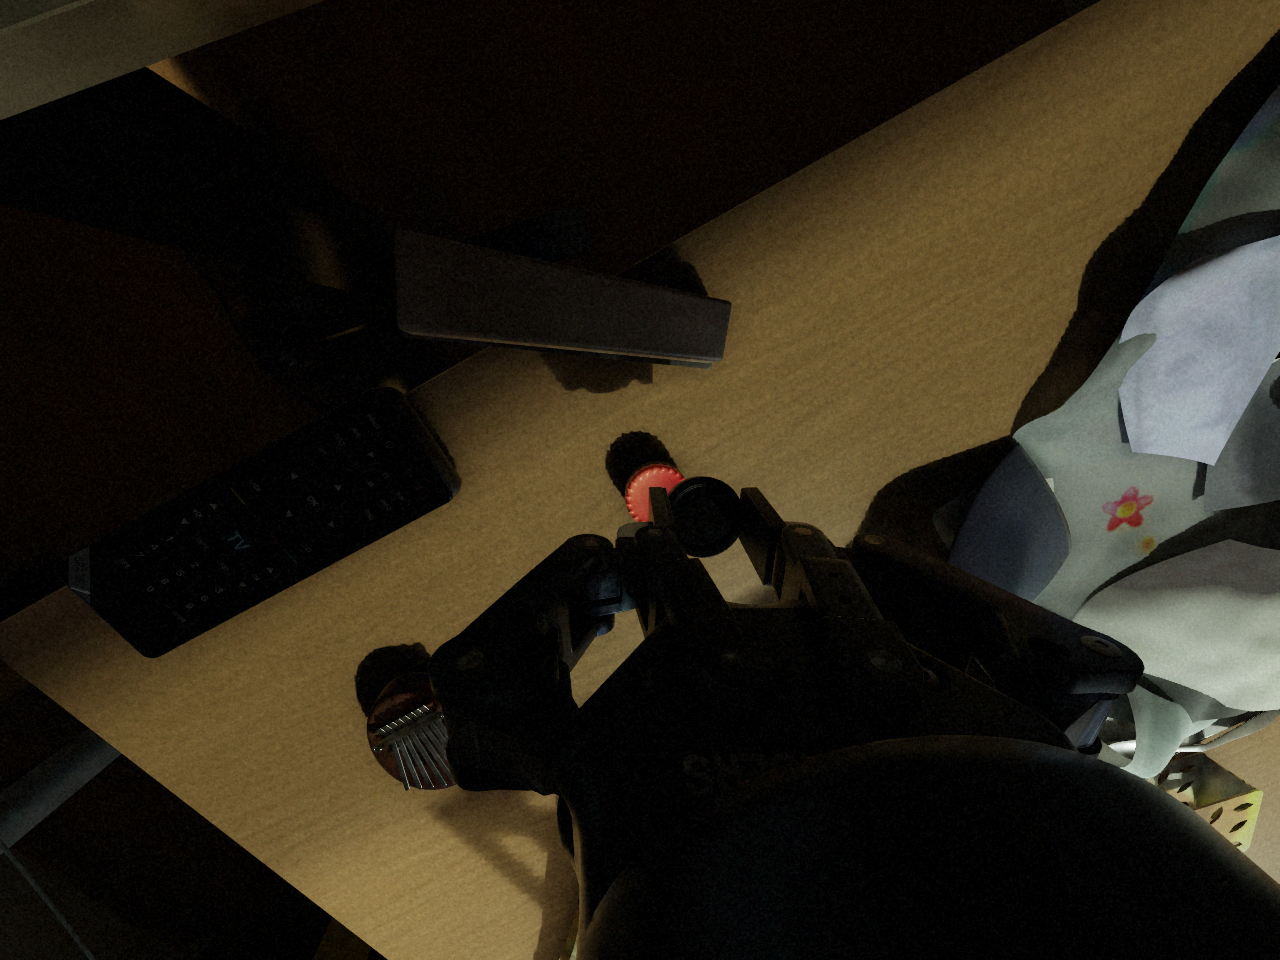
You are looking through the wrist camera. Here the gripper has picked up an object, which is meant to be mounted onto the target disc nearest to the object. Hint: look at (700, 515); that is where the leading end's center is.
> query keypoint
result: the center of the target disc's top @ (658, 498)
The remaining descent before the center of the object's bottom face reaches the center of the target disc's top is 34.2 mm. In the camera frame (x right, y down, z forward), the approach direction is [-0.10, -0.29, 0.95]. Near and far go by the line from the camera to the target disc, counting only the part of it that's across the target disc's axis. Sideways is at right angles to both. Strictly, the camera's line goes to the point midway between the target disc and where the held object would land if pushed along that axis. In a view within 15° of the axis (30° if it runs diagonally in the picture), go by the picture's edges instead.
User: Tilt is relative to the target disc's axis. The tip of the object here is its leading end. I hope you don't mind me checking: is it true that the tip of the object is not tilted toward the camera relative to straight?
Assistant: Yes
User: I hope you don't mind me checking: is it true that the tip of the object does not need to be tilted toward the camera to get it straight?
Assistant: No
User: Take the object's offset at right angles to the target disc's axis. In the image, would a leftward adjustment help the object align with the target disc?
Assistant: Yes
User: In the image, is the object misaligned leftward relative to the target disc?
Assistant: No
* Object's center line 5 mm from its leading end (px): (702, 517)
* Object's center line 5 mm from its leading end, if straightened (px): (703, 519)
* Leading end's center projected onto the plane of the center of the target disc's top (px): (683, 489)
